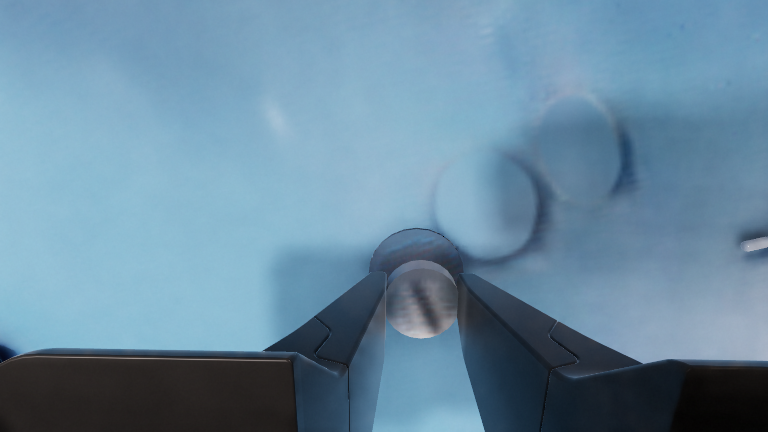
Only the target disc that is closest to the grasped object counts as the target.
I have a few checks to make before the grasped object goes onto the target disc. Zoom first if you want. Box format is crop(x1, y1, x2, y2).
crop(330, 200, 520, 390)
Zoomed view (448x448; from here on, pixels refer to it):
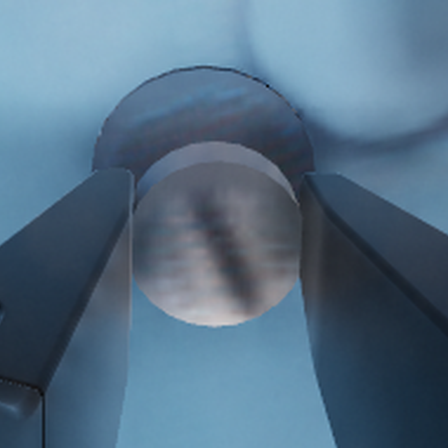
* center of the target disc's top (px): [203, 175]
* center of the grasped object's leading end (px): [212, 222]
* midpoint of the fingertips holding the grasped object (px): [202, 216]
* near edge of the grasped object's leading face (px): [201, 142]
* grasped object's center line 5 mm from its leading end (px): [215, 242]
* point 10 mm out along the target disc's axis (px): [207, 208]
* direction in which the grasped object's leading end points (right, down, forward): [0.01, -0.26, 0.97]
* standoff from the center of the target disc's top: 17.4 mm
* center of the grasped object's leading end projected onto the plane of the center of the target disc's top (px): [203, 162]
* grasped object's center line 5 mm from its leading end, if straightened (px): [215, 242]
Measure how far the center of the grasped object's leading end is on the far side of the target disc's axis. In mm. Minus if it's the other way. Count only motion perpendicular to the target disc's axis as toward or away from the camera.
-1.8
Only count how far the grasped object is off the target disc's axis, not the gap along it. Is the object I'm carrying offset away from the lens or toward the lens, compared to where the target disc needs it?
It's offset toward the lens.
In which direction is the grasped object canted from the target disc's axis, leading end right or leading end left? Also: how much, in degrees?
0 degrees
